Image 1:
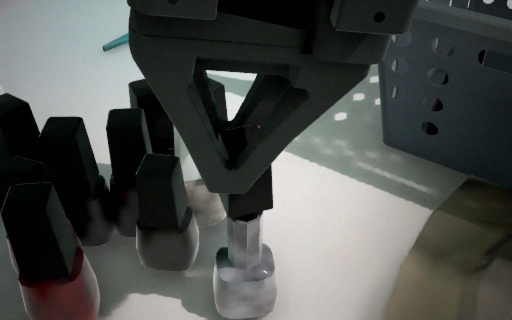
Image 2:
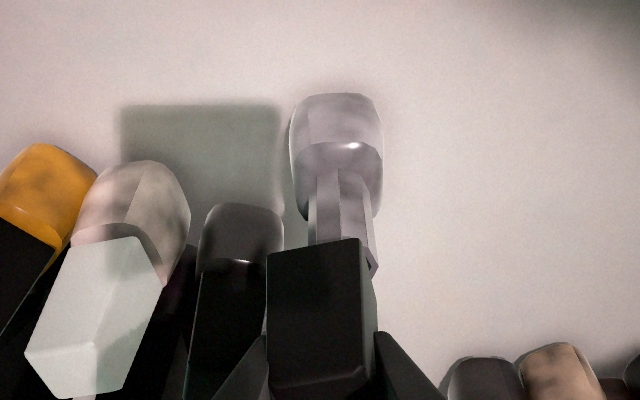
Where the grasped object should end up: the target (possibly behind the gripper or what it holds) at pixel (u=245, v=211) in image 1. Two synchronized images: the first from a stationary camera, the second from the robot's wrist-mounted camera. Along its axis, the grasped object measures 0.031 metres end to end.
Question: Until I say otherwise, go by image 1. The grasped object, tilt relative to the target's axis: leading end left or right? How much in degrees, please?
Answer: 0°
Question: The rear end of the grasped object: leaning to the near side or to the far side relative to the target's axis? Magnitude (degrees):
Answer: 0°
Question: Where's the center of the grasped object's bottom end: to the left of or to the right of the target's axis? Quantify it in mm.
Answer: 0.3 mm left
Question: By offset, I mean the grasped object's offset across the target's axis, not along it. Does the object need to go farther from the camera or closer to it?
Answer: Closer to the camera, by 4.2 mm.
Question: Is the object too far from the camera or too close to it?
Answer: Too far from the camera, by 4.2 mm.
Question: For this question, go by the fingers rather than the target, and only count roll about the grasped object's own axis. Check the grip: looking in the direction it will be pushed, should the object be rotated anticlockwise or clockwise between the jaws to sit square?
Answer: It should be rotated clockwise between the jaws.
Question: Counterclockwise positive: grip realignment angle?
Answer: -12°
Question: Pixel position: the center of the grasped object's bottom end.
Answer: [244, 197]
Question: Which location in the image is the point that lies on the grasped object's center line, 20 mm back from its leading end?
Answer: [244, 160]
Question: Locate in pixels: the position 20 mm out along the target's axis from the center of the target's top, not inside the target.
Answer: [245, 174]
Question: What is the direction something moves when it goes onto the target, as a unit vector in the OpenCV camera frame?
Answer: [-0.01, 0.77, 0.64]
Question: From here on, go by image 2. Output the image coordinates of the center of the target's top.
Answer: [342, 268]
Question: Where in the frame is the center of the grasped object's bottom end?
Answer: [323, 281]
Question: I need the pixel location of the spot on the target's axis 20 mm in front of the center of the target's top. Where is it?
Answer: [346, 339]
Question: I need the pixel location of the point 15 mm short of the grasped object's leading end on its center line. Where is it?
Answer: [324, 336]
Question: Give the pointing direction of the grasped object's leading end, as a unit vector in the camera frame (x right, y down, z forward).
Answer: [-0.01, -0.57, 0.82]
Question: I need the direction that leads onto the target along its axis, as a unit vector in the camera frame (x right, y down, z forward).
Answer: [0.00, -0.57, 0.82]
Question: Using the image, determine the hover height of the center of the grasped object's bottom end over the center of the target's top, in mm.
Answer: 4.0
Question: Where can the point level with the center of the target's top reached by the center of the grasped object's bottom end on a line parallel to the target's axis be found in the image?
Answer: [323, 268]
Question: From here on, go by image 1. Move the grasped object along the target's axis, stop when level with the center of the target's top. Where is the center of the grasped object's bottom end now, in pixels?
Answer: [244, 204]
